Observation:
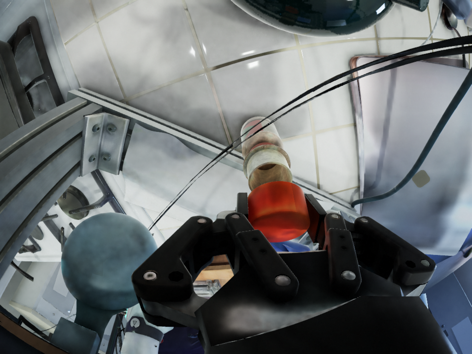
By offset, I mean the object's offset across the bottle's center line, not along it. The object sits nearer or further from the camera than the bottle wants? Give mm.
Nearer, 2 mm.
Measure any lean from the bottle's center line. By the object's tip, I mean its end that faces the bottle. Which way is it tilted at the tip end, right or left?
right
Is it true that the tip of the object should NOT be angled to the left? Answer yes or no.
no
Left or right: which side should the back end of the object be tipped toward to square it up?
Right
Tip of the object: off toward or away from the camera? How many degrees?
Toward, 13.2°
